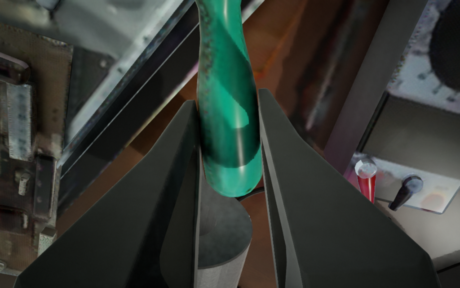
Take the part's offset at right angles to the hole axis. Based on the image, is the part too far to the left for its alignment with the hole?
No
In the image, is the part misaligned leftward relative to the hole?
No
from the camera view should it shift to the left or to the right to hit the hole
to the left
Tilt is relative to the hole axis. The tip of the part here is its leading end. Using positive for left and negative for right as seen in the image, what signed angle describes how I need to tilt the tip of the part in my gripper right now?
14.7°
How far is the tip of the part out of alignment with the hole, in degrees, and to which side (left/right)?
14.7 degrees, right
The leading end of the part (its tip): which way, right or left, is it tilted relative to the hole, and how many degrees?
Right, 14.7°
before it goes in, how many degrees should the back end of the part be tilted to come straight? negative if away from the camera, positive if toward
-8.7°
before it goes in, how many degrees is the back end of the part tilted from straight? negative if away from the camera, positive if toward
+8.7°
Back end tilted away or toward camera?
toward
